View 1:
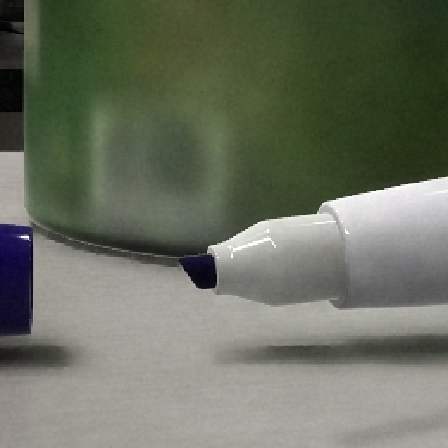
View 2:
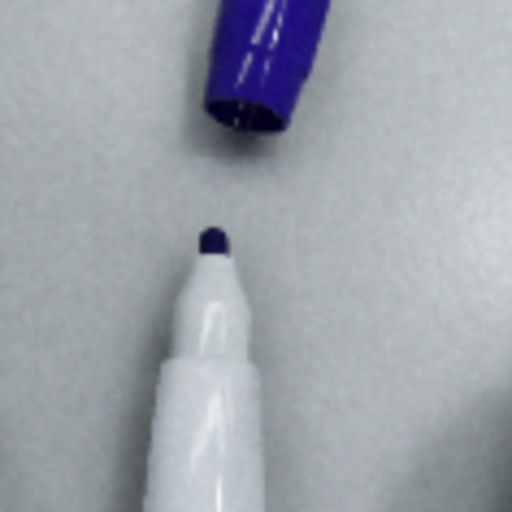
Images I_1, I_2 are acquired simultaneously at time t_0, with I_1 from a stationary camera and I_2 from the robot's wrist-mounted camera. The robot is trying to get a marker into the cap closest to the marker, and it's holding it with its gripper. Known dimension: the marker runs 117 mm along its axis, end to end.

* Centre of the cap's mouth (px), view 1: (31, 280)
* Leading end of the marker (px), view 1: (178, 268)
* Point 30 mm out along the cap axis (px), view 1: (256, 282)
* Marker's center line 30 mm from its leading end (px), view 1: (387, 242)
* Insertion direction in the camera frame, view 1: [-0.99, -0.01, -0.16]
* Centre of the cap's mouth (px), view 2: (245, 116)
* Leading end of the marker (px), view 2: (213, 229)
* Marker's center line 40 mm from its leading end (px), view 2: (204, 482)
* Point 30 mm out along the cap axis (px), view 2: (199, 296)
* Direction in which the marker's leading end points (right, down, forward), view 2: [0.04, -0.99, 0.13]
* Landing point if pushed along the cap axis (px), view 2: (243, 111)
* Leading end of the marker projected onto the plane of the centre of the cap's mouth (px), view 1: (31, 267)

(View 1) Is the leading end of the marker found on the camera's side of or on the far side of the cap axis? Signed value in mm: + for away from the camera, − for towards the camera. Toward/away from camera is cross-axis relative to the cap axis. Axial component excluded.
-0.9

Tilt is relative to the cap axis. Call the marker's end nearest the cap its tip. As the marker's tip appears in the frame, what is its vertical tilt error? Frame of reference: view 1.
Tip tilted down

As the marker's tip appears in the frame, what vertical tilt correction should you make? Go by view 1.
Tip tilted up

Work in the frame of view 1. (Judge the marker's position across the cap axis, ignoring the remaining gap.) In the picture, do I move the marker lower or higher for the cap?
Move it lower in the picture.

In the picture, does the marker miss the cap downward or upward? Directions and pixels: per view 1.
It misses upward in the picture.

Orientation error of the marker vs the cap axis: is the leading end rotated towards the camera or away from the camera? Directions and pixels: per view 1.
Towards

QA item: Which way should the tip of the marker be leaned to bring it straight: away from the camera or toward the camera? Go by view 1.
The tip should be leaned 10° away from the camera.
